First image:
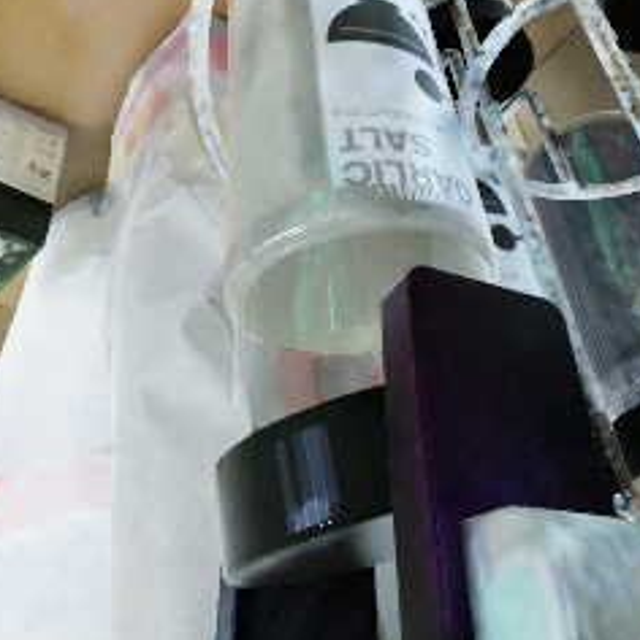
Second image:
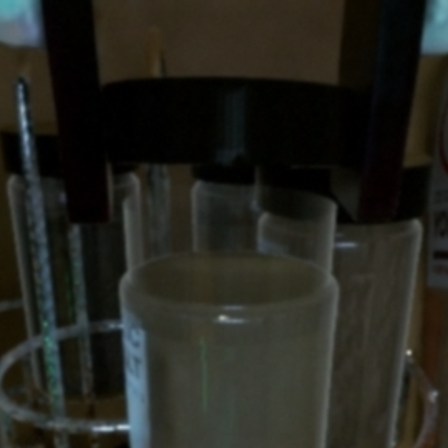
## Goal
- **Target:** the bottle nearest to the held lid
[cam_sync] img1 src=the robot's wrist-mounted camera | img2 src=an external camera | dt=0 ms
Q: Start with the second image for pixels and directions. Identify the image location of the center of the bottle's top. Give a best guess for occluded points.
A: (229, 274)
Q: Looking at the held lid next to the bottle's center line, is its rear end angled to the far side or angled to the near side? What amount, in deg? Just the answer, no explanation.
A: Far side, 8 degrees
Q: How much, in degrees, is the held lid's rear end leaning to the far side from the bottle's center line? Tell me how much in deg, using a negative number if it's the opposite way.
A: 8
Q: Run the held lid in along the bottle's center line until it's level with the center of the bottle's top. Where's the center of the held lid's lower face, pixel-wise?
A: (228, 274)
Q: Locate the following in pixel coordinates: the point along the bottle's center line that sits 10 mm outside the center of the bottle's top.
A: (229, 223)
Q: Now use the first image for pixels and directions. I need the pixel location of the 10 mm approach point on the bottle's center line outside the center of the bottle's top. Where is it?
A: (372, 362)
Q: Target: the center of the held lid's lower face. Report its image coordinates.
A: (383, 435)
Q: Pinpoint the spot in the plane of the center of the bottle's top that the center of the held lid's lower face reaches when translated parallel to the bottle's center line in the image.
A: (365, 300)
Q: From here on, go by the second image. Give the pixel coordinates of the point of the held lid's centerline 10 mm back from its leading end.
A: (228, 104)
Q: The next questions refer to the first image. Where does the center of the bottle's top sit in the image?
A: (364, 301)
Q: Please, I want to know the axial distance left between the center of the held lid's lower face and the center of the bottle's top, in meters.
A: 0.0205 m
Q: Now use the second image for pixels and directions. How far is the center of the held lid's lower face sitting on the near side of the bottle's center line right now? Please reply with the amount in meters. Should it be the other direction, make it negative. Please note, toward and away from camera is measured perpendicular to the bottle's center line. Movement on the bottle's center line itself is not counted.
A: -0.0001
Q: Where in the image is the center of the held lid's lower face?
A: (228, 164)
